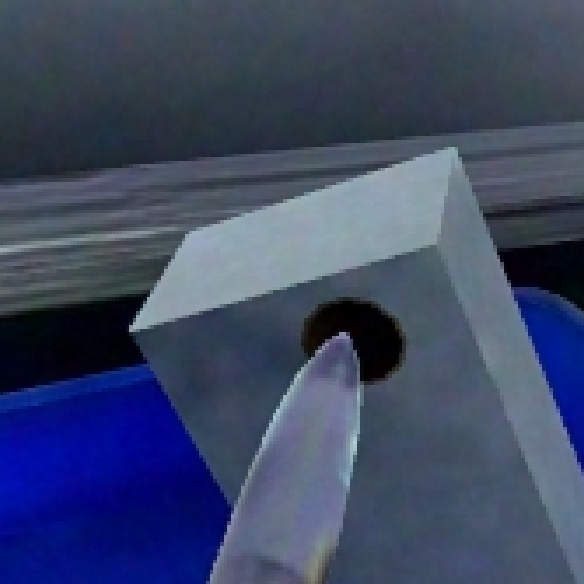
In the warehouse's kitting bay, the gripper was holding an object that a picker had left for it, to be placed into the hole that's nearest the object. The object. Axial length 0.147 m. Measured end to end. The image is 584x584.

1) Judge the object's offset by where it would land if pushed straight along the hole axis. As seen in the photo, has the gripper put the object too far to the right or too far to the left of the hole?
It has put it too far to the left.
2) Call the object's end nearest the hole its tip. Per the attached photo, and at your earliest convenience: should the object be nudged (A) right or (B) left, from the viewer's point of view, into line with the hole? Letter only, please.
A
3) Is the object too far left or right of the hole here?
left
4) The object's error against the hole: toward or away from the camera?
Toward
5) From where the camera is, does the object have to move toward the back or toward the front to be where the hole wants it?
back
